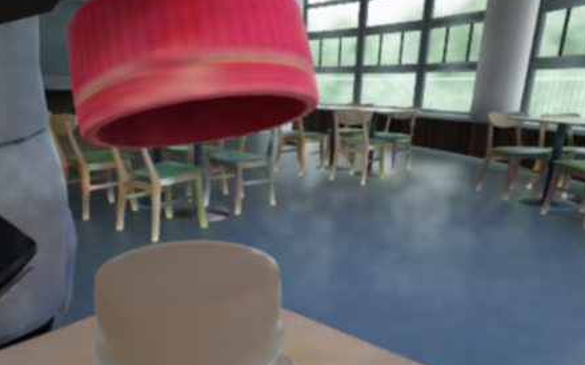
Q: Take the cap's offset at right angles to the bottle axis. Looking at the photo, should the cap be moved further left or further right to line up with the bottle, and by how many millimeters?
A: Further left, 3.8 mm

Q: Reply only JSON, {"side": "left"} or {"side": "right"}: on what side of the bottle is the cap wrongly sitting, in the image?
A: {"side": "right"}

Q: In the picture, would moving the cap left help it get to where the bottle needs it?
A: Yes

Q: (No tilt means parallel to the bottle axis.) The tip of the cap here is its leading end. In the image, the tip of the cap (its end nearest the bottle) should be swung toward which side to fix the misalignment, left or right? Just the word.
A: left

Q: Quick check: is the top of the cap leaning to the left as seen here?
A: Yes.

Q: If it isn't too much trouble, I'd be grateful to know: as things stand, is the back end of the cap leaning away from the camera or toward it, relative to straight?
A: Away

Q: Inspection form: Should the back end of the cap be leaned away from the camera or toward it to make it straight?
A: The back end should be leaned 15° toward the camera.

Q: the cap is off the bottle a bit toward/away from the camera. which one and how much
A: toward, 5.2 mm

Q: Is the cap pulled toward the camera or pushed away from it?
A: pulled

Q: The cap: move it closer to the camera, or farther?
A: Farther
